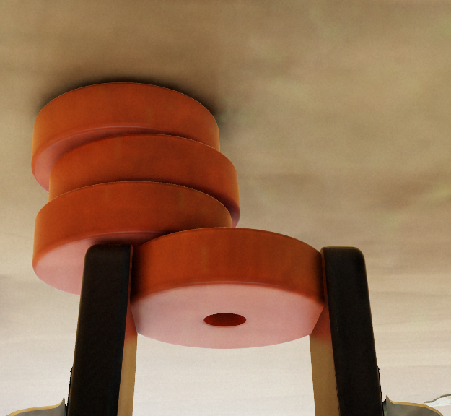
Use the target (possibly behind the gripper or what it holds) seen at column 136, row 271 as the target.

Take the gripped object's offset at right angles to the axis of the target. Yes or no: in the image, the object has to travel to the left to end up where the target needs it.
Yes
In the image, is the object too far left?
No
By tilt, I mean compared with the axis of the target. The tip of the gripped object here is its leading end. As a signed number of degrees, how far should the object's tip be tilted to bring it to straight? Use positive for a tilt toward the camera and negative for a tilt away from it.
+2°
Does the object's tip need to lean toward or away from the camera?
It needs to lean toward the camera.
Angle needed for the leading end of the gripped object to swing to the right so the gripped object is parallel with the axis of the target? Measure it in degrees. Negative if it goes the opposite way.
-4
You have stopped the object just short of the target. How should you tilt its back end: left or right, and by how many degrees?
Right, 4°
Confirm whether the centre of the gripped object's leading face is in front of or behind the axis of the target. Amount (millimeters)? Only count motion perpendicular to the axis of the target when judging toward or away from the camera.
4.6 mm in front
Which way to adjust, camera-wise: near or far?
Far.
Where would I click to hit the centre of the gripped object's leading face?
(227, 267)
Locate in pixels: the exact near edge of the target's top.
(128, 232)
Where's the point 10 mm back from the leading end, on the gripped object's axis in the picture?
(226, 320)
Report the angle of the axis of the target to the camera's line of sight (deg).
70
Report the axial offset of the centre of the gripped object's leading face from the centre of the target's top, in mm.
1.8
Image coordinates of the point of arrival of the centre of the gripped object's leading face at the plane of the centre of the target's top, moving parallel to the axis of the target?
(226, 258)
